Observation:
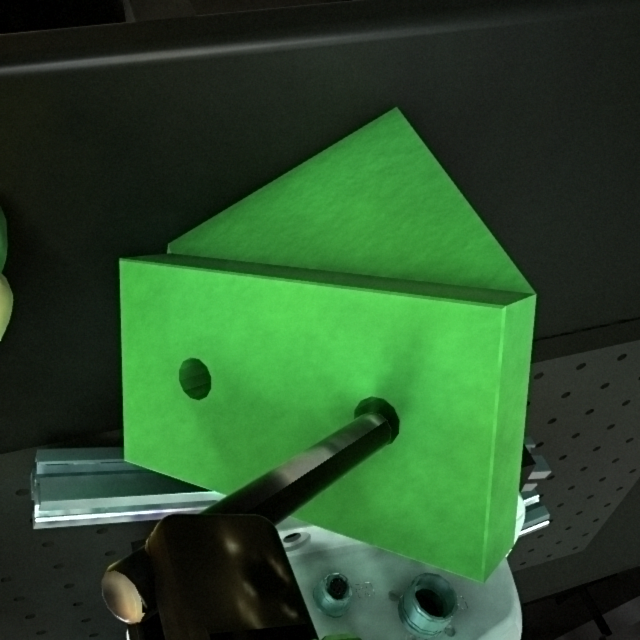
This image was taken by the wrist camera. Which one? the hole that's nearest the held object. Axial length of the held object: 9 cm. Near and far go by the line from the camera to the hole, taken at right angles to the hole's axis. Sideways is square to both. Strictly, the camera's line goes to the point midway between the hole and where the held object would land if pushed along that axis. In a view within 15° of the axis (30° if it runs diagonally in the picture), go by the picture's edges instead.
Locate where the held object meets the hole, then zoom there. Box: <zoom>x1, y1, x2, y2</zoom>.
<zoom>300, 320, 460, 480</zoom>
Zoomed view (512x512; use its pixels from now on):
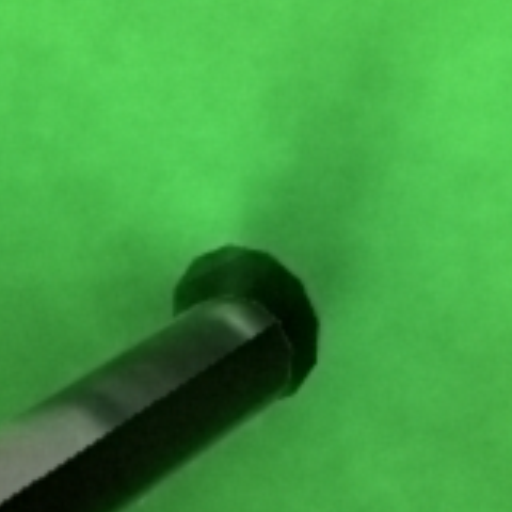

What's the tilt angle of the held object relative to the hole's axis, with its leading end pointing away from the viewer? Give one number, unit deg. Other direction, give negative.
2

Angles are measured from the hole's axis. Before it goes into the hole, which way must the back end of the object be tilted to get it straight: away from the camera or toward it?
The back end must be tilted 2° away from the camera.
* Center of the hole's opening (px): [244, 325]
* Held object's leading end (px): [245, 347]
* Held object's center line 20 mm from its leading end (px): [126, 426]
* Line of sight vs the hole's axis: 33 degrees
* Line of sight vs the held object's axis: 31 degrees
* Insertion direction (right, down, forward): [0.55, -0.15, 0.82]
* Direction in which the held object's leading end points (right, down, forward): [0.50, -0.16, 0.85]
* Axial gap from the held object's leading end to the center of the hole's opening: 1.2 mm
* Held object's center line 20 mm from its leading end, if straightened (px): [113, 421]
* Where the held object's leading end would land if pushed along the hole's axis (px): [252, 343]
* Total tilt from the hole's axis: 3 degrees
